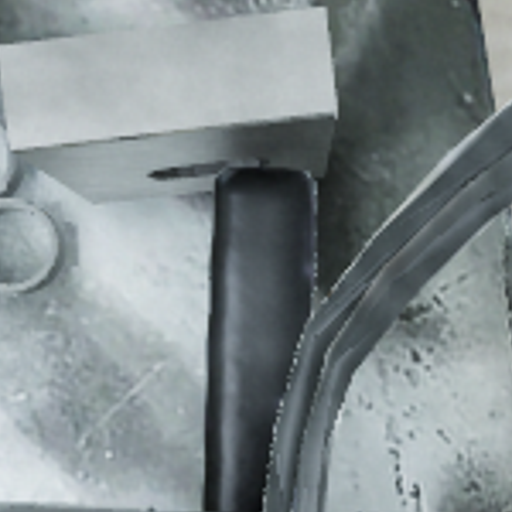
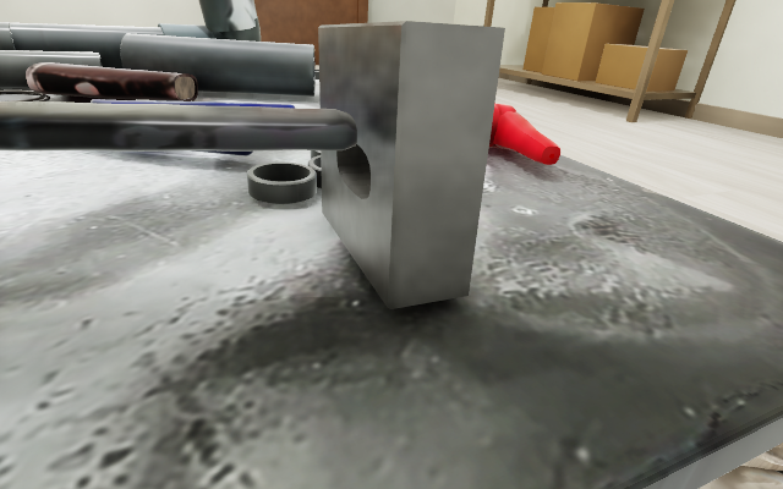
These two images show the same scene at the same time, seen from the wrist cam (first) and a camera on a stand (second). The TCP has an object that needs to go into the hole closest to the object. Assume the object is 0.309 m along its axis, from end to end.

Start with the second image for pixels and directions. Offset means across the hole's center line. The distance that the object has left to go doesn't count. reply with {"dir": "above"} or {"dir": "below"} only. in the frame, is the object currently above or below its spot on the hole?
{"dir": "above"}

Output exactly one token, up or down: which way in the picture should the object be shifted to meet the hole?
down

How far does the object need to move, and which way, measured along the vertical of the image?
8 mm toward the bottom

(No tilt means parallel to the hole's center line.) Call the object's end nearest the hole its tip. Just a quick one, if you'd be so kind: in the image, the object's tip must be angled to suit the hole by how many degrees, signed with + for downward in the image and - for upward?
-2°

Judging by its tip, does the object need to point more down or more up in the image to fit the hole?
up

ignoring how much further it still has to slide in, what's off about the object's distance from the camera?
it's too close

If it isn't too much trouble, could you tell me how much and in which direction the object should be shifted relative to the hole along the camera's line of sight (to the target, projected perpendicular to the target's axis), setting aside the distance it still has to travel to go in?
14 mm away from the camera

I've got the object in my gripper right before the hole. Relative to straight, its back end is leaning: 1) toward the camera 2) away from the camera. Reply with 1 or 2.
2
